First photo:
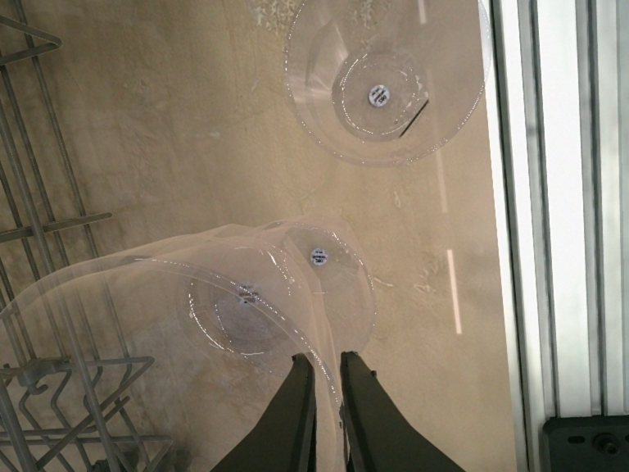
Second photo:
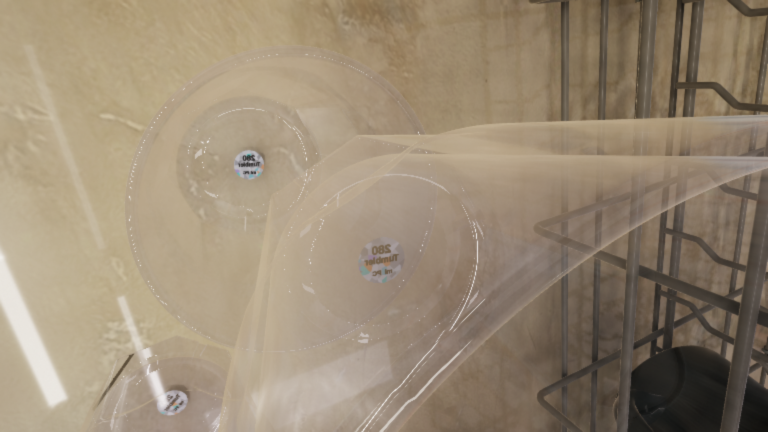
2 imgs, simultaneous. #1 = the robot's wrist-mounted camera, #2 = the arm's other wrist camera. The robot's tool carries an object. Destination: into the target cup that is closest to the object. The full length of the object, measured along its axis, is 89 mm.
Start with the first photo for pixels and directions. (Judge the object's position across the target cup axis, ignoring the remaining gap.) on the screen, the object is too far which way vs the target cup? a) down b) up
b
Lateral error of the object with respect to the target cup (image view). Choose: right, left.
Left
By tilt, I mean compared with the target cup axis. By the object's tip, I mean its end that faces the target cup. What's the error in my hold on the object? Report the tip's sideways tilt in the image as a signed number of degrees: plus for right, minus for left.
-7°
